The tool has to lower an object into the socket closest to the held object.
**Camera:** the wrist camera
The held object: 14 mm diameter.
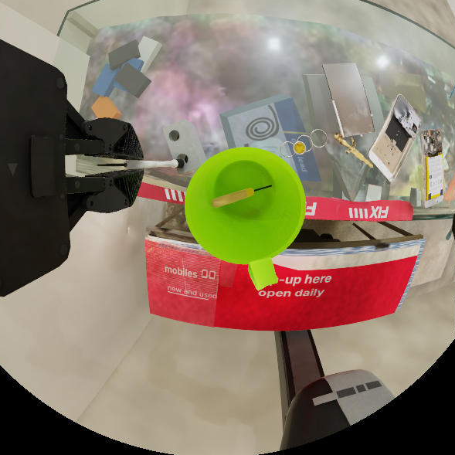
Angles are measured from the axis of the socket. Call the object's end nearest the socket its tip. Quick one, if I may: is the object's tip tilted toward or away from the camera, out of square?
Toward

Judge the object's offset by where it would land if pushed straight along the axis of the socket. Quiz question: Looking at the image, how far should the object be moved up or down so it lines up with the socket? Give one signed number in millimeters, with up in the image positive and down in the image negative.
+5.7 mm
